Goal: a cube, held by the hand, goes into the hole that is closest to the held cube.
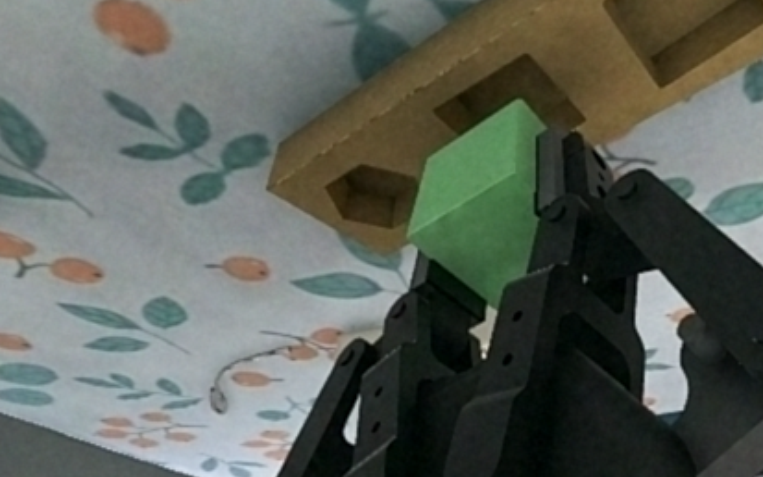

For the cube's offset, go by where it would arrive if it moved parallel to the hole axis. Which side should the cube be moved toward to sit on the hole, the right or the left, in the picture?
right
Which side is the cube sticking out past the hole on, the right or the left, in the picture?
left
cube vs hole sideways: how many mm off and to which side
2.1 mm, left
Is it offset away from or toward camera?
Away
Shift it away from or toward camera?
Toward
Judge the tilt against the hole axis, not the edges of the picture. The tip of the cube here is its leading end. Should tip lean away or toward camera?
toward
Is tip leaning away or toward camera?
away
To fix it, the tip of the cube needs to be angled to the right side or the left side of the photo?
It needs to be angled to the left side.
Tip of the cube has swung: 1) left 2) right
2
